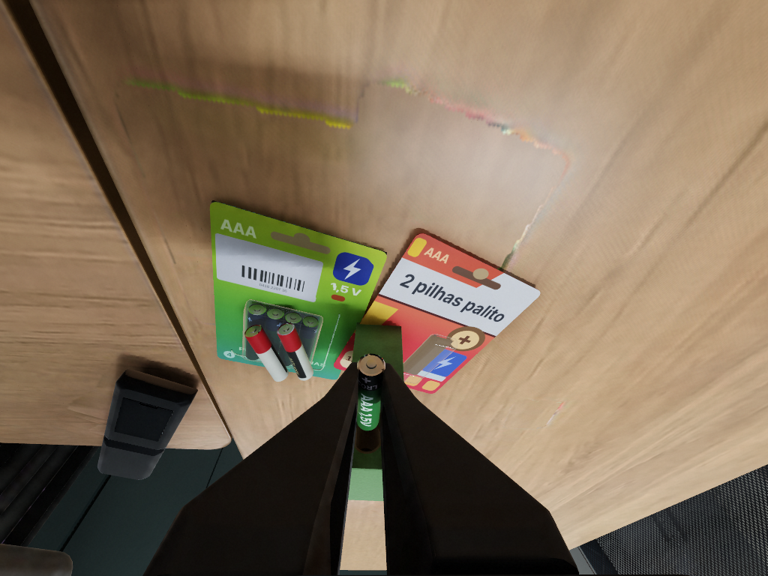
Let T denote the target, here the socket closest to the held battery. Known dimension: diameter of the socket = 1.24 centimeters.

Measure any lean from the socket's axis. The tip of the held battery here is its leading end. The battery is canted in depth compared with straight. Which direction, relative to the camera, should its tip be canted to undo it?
Toward the camera
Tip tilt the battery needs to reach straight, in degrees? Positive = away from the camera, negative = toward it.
-2.2°
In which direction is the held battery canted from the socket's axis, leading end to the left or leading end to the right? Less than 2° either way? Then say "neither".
neither
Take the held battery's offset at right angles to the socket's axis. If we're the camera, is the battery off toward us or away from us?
away from us
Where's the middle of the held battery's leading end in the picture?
(367, 419)
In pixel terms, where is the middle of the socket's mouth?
(367, 436)
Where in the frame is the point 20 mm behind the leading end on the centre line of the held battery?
(369, 397)
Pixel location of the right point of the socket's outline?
(380, 437)
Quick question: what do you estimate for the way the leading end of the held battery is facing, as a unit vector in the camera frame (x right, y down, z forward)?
[-0.07, 0.76, 0.65]
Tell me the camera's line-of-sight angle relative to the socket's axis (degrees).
24.3
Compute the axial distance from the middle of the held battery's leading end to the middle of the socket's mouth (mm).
2
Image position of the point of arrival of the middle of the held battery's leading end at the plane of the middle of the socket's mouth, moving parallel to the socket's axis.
(367, 422)
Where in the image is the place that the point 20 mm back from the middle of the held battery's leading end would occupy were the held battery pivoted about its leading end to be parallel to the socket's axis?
(369, 395)
